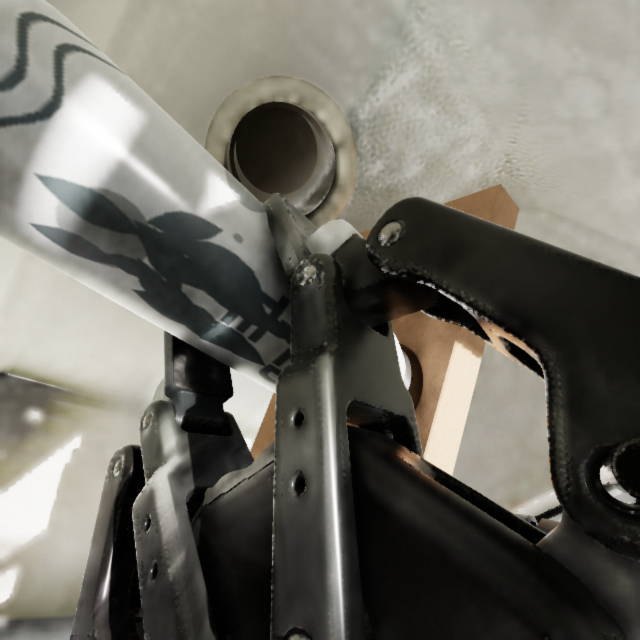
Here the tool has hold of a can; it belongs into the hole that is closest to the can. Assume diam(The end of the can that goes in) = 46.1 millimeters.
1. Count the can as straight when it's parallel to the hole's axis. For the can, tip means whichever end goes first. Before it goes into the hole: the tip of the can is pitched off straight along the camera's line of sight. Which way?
Away from the lens

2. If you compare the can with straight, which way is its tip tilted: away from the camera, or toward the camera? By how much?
Away from the camera, 2 degrees

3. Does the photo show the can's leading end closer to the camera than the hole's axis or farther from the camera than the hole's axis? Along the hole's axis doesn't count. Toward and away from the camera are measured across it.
closer

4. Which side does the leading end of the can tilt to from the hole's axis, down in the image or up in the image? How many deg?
9° down

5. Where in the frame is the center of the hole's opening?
(381, 387)

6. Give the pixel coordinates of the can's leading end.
(370, 382)

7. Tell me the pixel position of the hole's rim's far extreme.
(353, 374)

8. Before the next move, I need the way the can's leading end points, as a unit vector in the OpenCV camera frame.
[0.68, 0.54, 0.50]

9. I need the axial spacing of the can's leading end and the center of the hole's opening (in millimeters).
12.1

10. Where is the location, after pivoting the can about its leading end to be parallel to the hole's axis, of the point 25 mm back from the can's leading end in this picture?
(331, 364)

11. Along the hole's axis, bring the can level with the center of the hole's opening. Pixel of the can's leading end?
(387, 390)
